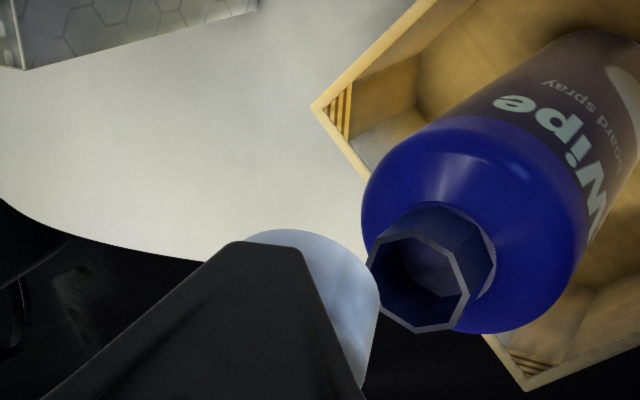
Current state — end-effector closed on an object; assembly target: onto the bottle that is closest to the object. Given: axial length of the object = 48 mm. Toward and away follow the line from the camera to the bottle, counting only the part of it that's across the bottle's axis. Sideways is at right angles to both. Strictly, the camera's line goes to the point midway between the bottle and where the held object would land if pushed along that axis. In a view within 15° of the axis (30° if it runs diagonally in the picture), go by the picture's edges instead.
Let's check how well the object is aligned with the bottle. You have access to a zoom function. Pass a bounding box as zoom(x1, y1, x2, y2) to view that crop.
zoom(210, 10, 600, 400)
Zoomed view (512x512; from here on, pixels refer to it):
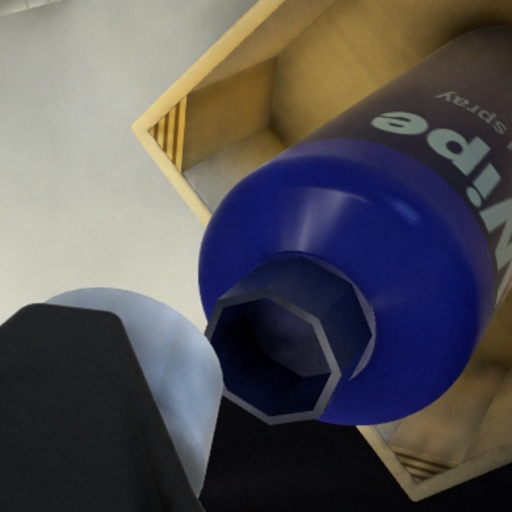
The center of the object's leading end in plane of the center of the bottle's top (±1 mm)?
No
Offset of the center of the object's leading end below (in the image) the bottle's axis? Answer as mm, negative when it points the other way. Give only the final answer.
-13
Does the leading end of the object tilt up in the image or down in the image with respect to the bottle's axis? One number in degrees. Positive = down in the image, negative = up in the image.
-22
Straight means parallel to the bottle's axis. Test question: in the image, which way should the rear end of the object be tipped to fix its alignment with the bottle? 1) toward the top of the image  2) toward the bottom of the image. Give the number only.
1
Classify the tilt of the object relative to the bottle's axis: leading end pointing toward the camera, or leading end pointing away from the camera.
Away
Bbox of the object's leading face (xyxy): [17, 285, 223, 443]
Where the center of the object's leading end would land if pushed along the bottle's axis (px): (202, 299)
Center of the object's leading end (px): (118, 368)
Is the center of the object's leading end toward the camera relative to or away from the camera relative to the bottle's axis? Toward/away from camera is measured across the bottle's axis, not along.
Away
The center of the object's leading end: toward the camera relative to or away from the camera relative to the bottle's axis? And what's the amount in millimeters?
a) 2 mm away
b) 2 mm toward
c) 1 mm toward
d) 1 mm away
a
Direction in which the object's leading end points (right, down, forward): [0.21, -0.57, 0.80]
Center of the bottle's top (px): (267, 358)
